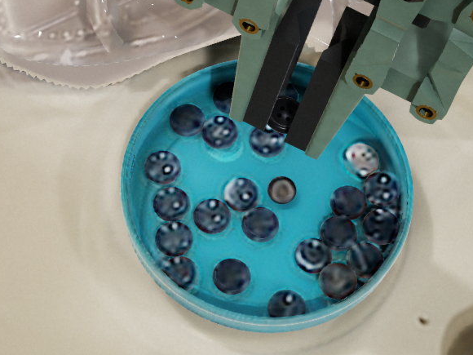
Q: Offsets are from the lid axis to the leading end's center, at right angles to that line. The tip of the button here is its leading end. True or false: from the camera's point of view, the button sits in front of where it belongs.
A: False
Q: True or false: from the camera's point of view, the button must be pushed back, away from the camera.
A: False
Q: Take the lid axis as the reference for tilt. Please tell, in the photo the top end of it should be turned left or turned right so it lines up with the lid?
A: left
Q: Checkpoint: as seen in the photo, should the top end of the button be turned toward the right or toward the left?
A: left
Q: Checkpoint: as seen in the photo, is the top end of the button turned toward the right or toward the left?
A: right
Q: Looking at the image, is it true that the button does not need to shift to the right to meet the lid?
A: Yes
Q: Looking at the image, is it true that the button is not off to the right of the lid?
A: No
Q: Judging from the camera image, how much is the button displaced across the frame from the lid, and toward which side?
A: 1.0 mm toward the right
